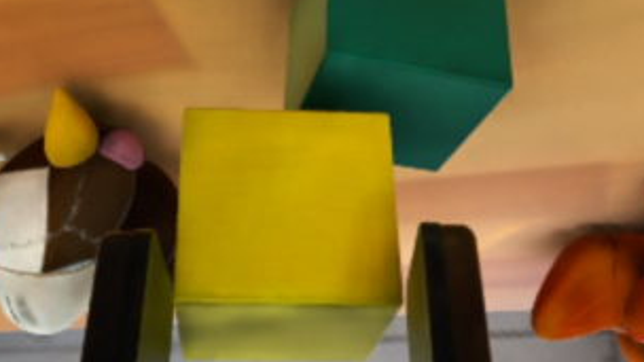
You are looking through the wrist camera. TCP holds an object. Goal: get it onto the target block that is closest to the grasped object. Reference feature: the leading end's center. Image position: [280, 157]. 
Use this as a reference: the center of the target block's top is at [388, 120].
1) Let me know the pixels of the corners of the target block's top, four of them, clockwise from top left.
[325, 52], [516, 87], [438, 174], [279, 149]
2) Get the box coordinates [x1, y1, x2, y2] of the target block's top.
[279, 52, 516, 174]
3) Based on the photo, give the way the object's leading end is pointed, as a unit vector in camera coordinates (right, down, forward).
[-0.01, -0.89, 0.45]
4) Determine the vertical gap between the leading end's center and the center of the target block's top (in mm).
7.8
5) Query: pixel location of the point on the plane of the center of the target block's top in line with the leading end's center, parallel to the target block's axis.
[283, 115]
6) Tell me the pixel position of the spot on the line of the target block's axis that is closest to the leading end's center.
[389, 163]
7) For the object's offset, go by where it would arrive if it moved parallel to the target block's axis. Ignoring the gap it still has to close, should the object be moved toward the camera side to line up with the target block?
No
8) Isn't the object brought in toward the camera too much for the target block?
Yes
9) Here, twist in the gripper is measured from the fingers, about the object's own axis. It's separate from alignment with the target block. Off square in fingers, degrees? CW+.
+6°
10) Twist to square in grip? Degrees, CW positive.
-6°
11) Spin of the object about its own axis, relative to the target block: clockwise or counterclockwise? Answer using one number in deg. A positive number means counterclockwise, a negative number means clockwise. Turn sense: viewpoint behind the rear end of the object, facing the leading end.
9
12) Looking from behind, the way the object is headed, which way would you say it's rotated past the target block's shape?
Counterclockwise.
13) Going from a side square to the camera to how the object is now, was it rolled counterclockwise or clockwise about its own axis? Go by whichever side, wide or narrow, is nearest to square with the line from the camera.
clockwise
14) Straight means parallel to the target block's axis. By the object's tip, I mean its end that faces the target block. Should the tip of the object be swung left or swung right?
It should be swung right.
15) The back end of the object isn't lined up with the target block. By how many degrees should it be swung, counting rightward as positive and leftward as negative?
-3°
